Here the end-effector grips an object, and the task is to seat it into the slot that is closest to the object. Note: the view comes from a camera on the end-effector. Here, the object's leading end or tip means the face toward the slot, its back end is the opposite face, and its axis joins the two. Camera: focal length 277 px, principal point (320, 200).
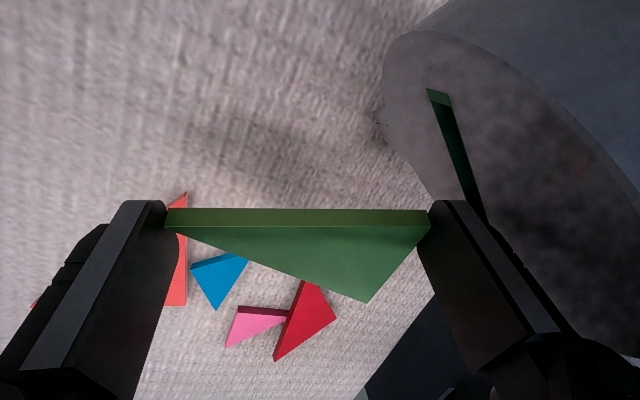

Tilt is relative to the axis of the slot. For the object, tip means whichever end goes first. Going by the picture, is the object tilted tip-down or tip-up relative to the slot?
tip-down
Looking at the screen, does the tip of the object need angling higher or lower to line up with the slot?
Higher
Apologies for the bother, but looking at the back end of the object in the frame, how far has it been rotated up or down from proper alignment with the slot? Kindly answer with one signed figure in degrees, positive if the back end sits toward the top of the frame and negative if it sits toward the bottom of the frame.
+10°
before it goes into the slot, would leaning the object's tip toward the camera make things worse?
yes
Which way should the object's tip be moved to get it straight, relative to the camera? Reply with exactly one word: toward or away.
away
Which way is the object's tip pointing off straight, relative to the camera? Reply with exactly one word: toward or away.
toward
